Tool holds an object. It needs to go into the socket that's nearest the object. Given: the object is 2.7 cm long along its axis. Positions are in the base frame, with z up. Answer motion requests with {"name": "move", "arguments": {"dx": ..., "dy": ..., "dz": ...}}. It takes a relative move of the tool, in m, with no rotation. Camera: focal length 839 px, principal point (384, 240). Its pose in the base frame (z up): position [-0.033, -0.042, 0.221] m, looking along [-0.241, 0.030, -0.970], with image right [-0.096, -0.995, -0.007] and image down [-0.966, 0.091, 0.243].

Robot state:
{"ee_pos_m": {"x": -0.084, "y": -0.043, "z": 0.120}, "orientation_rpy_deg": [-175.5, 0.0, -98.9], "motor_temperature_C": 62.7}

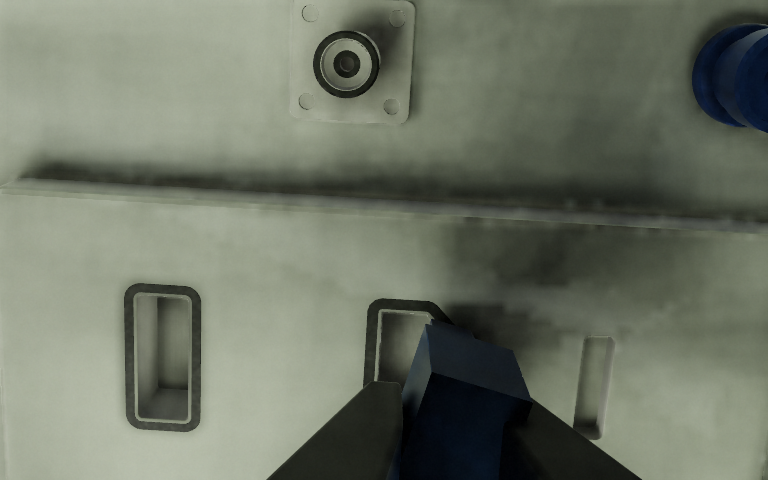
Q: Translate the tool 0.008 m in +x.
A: {"name": "move", "arguments": {"dx": 0.008, "dy": 0.000, "dz": 0.000}}

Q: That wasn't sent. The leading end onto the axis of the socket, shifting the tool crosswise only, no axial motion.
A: {"name": "move", "arguments": {"dx": 0.000, "dy": 0.004, "dz": 0.000}}
